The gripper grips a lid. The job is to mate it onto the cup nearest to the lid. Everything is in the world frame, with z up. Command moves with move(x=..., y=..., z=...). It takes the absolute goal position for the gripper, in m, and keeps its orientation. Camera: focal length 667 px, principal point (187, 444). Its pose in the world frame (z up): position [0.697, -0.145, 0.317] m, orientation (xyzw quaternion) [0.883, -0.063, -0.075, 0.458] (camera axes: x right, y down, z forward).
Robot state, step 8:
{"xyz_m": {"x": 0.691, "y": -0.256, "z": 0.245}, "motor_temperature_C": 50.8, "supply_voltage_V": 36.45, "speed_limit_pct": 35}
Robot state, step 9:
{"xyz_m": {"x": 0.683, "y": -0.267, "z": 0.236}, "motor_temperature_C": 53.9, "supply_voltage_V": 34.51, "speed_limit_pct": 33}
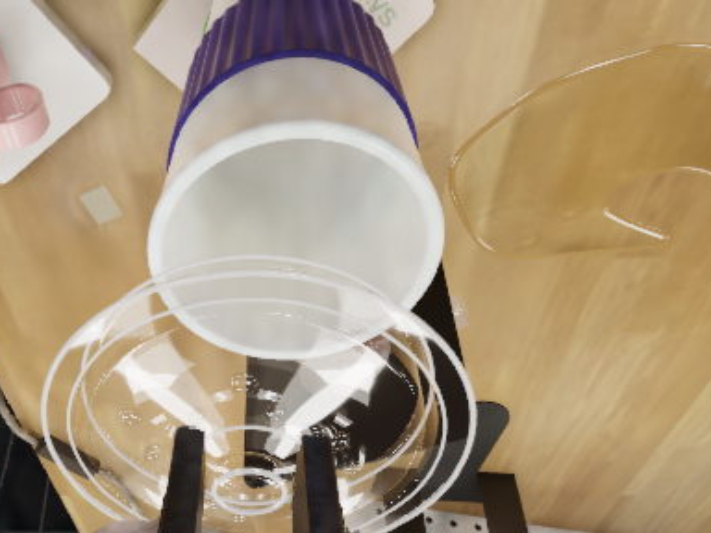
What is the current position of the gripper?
{"x": 0.683, "y": -0.267, "z": 0.236}
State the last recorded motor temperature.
53.9 C
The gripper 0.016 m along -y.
move(x=0.683, y=-0.283, z=0.236)
